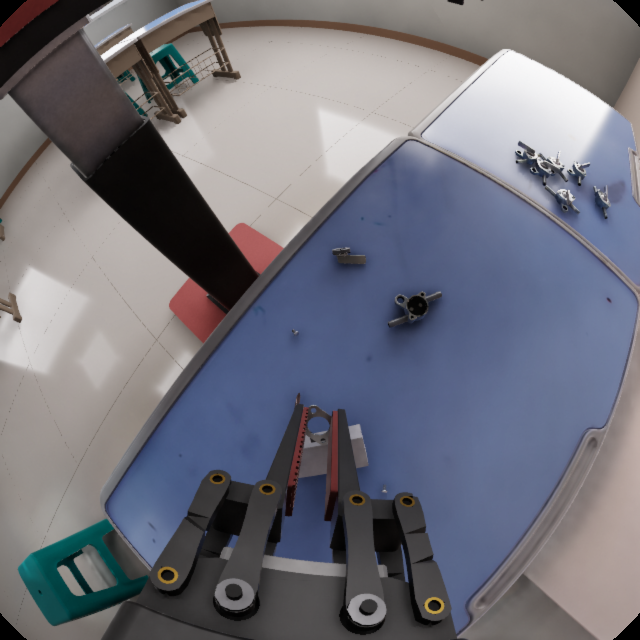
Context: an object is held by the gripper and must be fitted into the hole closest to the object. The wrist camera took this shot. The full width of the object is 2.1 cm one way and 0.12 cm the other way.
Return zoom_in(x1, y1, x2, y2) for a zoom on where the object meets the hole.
zoom_in(280, 380, 380, 480)
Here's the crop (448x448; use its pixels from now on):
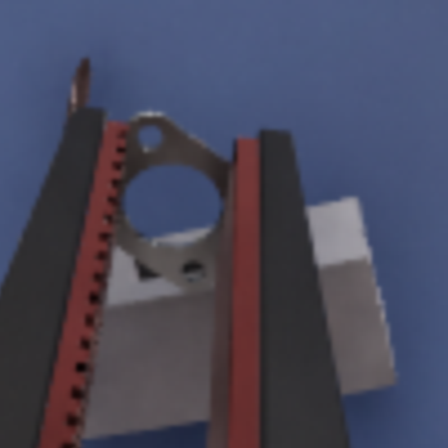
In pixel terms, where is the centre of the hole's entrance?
[214, 256]
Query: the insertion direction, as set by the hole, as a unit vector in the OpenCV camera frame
[0.23, 0.95, 0.19]
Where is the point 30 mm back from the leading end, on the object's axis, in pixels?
[143, 114]
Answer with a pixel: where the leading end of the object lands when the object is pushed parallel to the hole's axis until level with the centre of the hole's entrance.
[202, 299]
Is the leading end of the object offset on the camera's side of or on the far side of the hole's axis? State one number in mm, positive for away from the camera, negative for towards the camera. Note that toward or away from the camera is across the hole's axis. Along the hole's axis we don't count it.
-10.4
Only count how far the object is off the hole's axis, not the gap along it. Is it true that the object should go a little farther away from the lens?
Yes
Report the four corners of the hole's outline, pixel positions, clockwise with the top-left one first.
[132, 261], [297, 229], [300, 251], [130, 283]
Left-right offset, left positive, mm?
3.4 mm
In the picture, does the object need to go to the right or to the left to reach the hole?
It needs to go to the right.
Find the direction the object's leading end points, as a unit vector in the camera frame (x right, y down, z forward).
[0.26, 0.95, 0.18]
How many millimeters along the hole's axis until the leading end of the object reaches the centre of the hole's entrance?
1.9 mm
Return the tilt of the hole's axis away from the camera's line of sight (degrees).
57°
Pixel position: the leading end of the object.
[199, 289]
